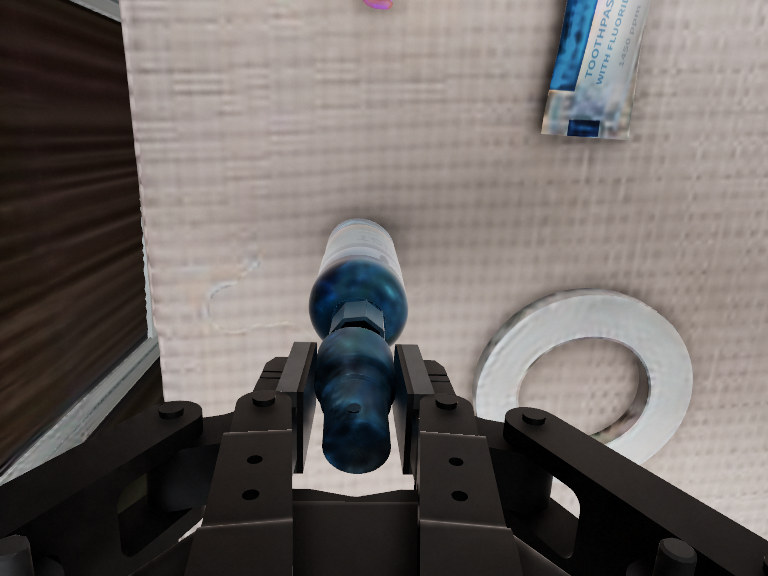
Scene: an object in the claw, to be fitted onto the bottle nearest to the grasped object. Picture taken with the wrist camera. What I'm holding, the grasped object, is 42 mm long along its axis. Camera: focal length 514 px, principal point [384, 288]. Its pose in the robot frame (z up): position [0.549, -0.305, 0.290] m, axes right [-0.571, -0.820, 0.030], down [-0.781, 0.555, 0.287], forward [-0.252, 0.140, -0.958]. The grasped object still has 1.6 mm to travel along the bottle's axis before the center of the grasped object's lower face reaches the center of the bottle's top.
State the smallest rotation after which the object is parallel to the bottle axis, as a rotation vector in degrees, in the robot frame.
[4, 6, 0]

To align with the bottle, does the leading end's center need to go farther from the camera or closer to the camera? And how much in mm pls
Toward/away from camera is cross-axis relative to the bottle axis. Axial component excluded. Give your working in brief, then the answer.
Leading end at [355, 358], bottle at [357, 343]
Gap along the axis ≈ 1.6 mm
Pushed straight on, it lands at [355, 356]
Its miss has a component of 13.0 px farther from the camera
Scale that way ≈ 2.84 px/mm
Offset = 13.0 / 2.84 = 4.6 mm
Final answer: 4.6 mm closer

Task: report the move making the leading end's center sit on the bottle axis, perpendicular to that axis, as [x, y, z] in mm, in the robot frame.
[3.3, -3.2, 0.0]

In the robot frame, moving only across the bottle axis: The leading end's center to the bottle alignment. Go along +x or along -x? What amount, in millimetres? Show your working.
Move right ≈ 0.4 mm, along [-0.62, -0.78, 0.00]
Move farther from the camera ≈ -4.6 mm, along [-0.78, 0.62, 0.00]
x: 0.4 × -0.62 + -4.6 × -0.78 = 3.3 mm
Final answer: 3.3 mm +x

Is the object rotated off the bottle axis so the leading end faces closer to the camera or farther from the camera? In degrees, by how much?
8 deg closer

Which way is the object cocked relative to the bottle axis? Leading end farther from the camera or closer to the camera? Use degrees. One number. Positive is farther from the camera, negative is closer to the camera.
-8

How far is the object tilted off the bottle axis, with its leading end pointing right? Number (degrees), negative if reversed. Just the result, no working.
-1
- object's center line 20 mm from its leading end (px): [354, 395]
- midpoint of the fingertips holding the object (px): [355, 381]
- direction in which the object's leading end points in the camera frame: [-0.03, -0.41, 0.91]
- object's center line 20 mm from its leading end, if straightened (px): [353, 387]
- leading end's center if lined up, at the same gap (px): [357, 345]
